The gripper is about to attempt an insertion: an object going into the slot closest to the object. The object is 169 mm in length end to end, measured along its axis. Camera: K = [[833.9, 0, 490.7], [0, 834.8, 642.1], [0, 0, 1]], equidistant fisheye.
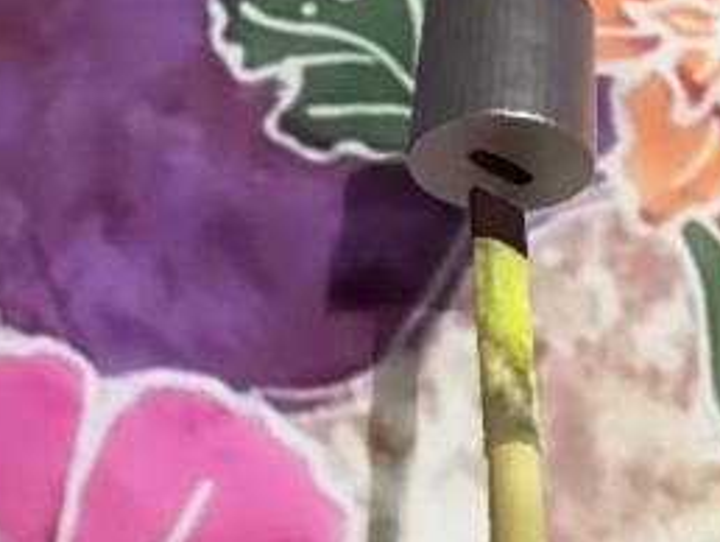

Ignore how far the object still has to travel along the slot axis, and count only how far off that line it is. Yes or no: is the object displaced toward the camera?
No
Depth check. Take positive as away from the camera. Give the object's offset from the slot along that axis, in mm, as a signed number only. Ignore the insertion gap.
+5.9
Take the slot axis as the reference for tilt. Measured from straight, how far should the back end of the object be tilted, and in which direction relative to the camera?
8°, away from the camera
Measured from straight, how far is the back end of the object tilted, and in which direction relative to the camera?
8°, toward the camera
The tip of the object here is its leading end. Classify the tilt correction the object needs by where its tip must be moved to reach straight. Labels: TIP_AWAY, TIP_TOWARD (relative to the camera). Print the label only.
TIP_TOWARD
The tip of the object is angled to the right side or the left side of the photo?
It is angled to the left side.
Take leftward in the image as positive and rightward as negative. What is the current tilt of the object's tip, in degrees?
5°
